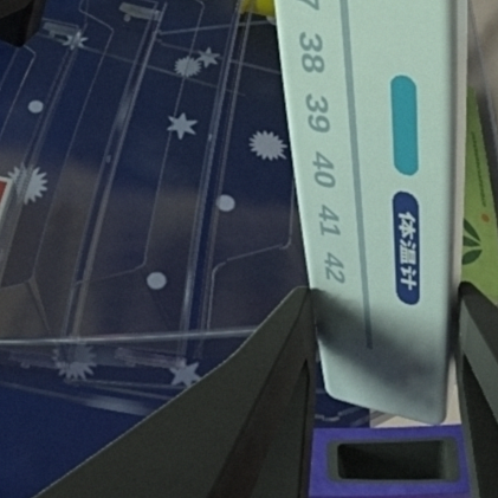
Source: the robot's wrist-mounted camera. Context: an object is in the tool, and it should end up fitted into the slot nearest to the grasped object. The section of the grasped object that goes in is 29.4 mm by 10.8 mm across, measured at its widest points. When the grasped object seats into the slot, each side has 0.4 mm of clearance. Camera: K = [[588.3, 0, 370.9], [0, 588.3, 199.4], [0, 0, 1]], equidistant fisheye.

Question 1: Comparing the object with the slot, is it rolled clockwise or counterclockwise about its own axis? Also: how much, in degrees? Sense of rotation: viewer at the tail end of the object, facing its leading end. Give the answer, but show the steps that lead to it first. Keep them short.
Across its leading end, its midline runs from (335, 389) to (447, 413)
Matched to the slot, that would run from (331, 402) to (448, 398)
So it's rolled about 19° clockwise
Final answer: clockwise, 19 degrees

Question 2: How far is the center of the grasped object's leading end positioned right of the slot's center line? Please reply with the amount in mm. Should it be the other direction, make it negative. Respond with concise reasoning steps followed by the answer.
Leading end at (390, 401), slot at (392, 461)
Gap along the axis ≈ 28.7 mm
Pushed straight in, it lands at (392, 445)
Its miss has a component of 1.0 px right
Scale that way ≈ 3.68 px/mm
Offset = 1.0 / 3.68 = 0.3 mm
Final answer: 0.3

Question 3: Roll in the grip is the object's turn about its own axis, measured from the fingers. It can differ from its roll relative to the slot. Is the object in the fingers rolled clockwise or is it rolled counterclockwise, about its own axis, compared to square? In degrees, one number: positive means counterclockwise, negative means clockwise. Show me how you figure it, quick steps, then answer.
Across its leading end, its midline runs from (335, 389) to (447, 413)
Square in the fingers, that would run from (331, 403) to (448, 398)
So it's rolled about 19° clockwise
Final answer: -19

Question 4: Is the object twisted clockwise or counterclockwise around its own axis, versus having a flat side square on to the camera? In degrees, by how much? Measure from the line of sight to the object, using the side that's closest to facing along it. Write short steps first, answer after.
Across its leading end, its midline runs from (335, 389) to (447, 413)
Square to the camera, that would run from (331, 403) to (448, 398)
So it's rolled about 20° clockwise
Final answer: clockwise, 20 degrees

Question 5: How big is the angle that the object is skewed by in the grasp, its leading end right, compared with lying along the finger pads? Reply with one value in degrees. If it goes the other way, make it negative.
1

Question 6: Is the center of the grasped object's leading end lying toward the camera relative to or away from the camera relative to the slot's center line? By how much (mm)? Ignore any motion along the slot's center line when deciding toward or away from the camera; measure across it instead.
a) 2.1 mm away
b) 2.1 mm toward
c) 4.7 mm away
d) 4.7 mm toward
c

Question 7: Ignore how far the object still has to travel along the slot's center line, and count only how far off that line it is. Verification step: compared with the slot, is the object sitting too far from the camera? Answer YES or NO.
YES

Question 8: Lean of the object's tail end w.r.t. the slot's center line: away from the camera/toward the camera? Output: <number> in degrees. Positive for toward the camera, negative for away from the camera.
-15

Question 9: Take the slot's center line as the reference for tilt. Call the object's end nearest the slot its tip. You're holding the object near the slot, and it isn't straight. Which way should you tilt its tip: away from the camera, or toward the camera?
away

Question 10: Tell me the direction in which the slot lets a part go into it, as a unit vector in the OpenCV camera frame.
[0.05, 0.71, 0.70]

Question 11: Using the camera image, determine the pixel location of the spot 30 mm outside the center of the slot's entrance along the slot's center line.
(389, 417)

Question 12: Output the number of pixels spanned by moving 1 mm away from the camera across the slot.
3.4

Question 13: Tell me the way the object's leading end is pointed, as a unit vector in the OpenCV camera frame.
[0.05, 0.87, 0.50]

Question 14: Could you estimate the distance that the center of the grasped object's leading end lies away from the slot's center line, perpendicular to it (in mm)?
4.8 mm
